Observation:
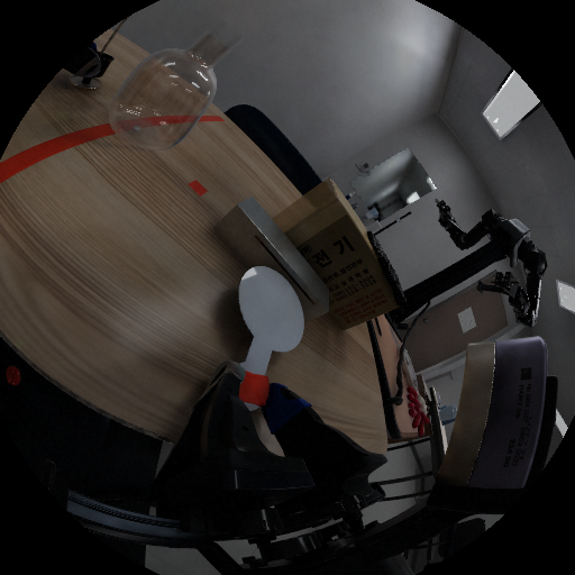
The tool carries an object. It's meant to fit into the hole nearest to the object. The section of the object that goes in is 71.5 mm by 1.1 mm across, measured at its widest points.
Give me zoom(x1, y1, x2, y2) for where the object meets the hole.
zoom(120, 160, 390, 430)
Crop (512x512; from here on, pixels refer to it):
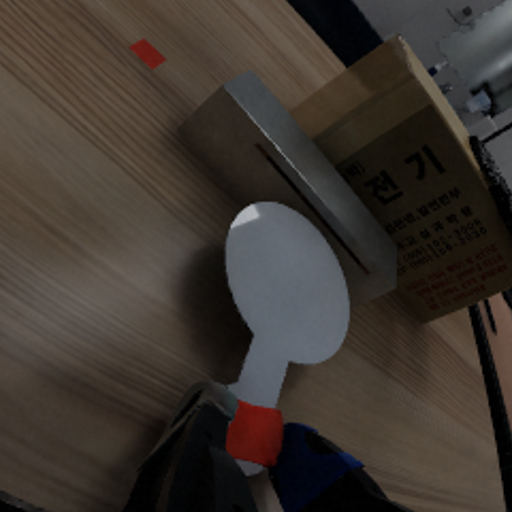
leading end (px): (312, 225)
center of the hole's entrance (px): (316, 212)
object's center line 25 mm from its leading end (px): (300, 261)
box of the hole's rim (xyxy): [266, 157, 361, 263]
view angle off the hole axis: 31°
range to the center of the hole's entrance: 19.9 cm
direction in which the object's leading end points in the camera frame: [0.20, -0.66, 0.73]
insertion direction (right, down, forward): [0.17, -0.54, 0.82]
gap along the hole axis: 6 mm
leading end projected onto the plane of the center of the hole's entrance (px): (315, 218)
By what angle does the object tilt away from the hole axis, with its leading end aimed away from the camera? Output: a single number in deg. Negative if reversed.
-9
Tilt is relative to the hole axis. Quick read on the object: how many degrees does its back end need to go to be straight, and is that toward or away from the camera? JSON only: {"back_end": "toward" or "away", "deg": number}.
{"back_end": "toward", "deg": 9}
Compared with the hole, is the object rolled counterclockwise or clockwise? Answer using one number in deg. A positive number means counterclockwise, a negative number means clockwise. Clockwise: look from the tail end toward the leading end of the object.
0
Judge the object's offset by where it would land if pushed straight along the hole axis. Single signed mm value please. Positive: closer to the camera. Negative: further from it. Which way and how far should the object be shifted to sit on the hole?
3
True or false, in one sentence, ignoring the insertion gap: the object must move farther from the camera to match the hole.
False, it must not move farther from the camera.
